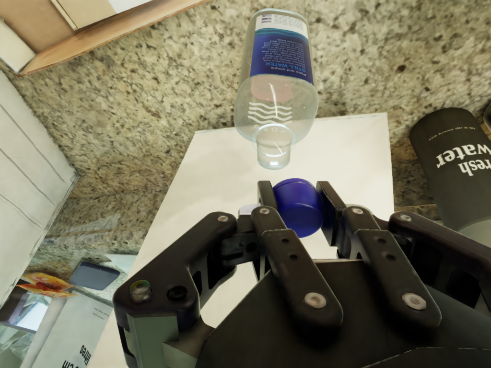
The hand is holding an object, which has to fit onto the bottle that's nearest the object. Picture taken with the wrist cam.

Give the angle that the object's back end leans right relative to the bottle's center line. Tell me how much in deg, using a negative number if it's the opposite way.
6

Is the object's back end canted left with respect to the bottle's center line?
no
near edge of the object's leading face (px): [292, 177]
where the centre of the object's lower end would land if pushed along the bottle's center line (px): [290, 150]

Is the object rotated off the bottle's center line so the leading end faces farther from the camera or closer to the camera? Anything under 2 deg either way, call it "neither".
farther
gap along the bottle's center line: 37.8 mm
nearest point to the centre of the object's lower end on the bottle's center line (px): [272, 204]
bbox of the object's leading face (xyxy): [268, 177, 316, 212]
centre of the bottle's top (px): [273, 159]

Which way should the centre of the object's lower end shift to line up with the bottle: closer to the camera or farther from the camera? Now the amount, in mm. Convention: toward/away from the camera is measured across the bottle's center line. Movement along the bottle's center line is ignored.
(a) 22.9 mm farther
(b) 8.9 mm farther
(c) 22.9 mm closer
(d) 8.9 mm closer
b

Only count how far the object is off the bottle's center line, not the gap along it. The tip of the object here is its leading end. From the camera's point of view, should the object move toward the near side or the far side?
Toward the far side.
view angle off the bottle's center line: 47 deg
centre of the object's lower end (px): [292, 195]
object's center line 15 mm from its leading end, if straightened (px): [292, 217]
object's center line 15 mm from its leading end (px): [296, 214]
